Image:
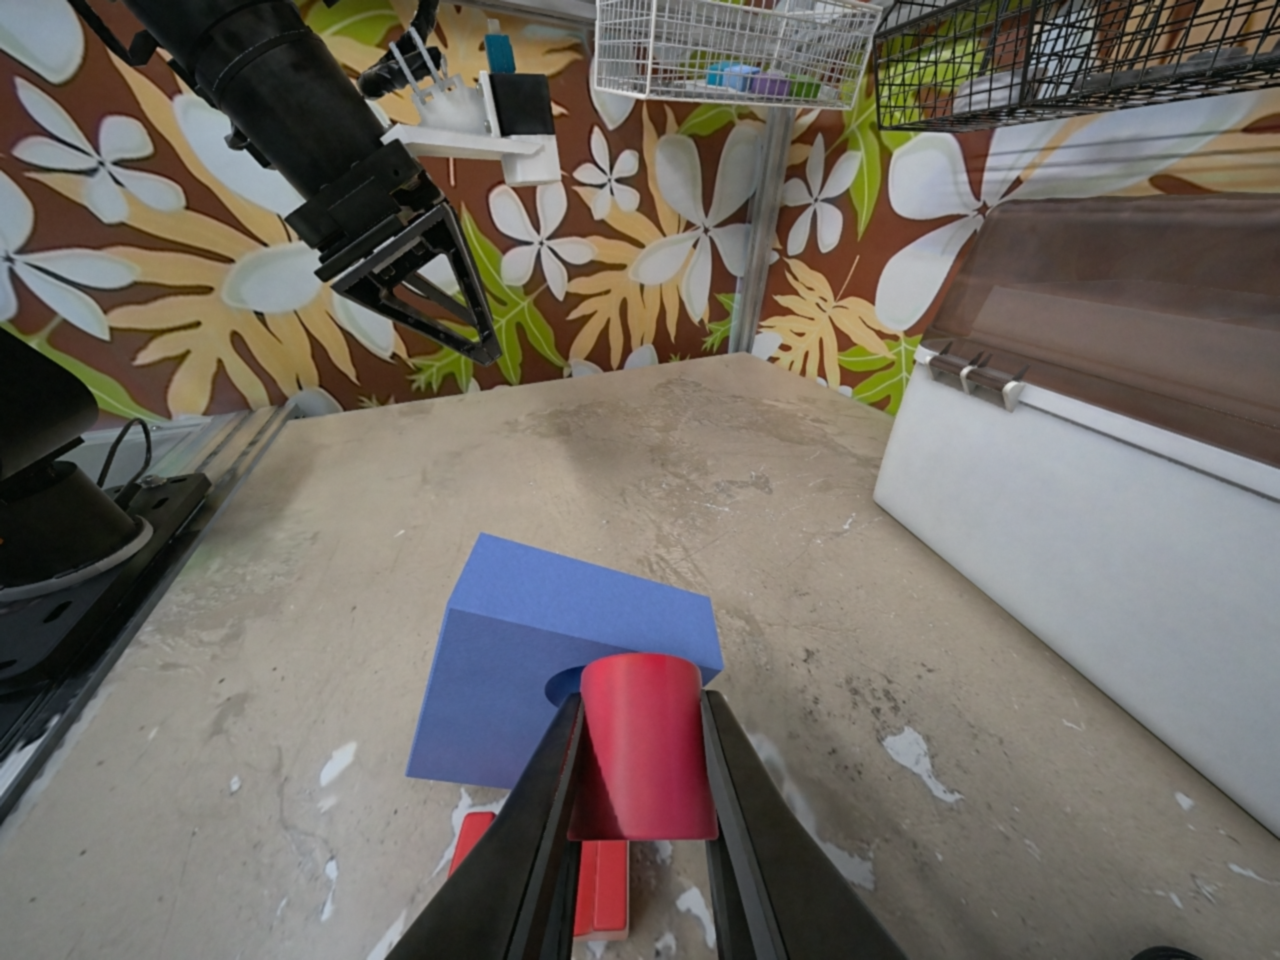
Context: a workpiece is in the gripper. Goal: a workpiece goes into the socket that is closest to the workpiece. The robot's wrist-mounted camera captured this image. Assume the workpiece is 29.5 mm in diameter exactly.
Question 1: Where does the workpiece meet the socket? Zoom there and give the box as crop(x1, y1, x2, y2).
crop(500, 470, 910, 880)
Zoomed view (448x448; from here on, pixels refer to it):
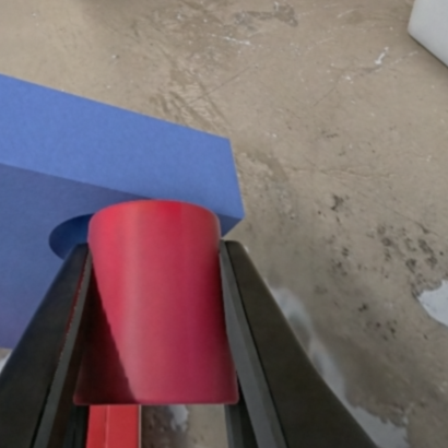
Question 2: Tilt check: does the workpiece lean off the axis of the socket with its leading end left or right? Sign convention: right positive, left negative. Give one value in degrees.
0
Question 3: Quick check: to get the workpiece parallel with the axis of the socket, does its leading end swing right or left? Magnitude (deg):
0°
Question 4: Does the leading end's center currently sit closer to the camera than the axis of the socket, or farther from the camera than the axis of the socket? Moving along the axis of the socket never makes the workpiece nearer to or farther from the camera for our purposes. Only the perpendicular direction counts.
closer
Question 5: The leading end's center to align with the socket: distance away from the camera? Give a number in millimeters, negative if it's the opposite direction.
22.5
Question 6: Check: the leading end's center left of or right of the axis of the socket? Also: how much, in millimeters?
11.3 mm right
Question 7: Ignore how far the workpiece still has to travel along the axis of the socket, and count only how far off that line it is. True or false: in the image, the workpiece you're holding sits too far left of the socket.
False
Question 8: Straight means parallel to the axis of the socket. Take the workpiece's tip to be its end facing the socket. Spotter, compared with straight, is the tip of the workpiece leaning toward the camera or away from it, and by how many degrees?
Toward the camera, 11°
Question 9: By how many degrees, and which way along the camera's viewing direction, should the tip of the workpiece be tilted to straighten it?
11° away from the camera
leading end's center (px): (154, 221)
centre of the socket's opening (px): (108, 243)
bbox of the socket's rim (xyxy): [48, 212, 166, 270]
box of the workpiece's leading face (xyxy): [89, 198, 218, 240]
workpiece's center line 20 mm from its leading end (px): (155, 331)
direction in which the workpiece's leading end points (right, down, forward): [-0.01, -0.72, 0.69]
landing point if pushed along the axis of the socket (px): (153, 198)
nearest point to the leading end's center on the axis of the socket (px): (106, 266)
